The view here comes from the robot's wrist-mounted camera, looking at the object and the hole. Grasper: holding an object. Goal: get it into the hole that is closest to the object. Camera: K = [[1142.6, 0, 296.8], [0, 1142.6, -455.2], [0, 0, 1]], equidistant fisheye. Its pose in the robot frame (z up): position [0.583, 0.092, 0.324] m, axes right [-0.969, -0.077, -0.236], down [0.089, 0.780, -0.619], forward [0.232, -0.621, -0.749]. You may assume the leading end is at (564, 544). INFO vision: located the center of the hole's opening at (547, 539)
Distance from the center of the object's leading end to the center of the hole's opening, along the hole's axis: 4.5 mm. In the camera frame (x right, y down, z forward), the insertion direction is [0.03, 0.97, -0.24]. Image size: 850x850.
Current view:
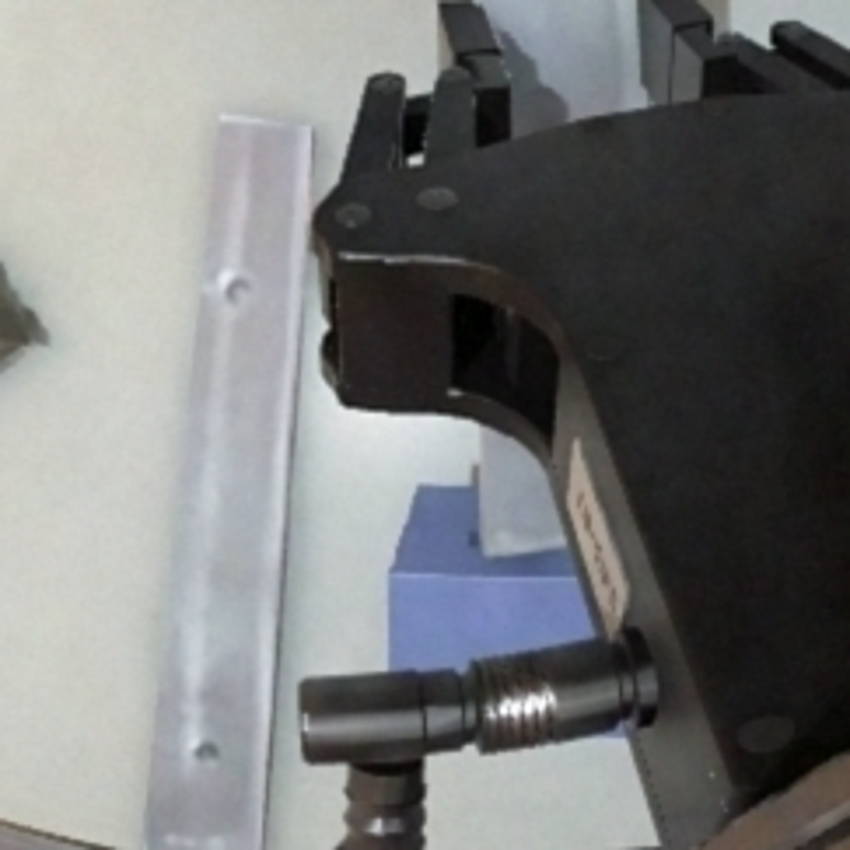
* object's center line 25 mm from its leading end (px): (567, 444)
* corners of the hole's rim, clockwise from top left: (467, 530), (630, 529), (630, 546), (464, 546)
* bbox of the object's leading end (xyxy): [482, 522, 646, 563]
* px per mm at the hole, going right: 5.1
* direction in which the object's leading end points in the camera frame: [0.05, 0.97, -0.24]
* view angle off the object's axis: 53°
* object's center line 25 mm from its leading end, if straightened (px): (569, 444)
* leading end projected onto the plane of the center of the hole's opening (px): (563, 560)
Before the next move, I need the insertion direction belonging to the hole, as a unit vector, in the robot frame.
[0.00, 0.90, -0.43]
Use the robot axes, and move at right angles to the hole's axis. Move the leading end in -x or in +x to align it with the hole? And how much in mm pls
3.5 mm +x
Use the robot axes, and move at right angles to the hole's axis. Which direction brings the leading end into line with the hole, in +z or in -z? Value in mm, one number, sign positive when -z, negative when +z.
7.0
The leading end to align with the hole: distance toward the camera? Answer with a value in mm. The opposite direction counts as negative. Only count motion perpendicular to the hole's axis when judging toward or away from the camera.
-7.9
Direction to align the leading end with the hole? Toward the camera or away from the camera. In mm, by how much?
7.9 mm away
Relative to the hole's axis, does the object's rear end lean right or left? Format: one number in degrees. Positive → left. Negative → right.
1
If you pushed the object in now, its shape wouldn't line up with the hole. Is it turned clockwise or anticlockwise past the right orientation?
It's turned anticlockwise past it.
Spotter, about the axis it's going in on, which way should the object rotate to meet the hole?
Clockwise
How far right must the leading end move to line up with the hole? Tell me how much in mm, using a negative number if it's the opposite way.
-3.3
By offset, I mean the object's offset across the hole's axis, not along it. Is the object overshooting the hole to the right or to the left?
right
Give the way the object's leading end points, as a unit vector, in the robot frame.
[-0.01, 0.90, -0.43]
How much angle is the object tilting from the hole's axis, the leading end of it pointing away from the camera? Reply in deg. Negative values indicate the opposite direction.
0
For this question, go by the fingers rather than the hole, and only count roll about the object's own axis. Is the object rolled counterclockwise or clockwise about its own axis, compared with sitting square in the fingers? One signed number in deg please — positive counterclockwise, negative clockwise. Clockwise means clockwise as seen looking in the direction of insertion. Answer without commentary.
2
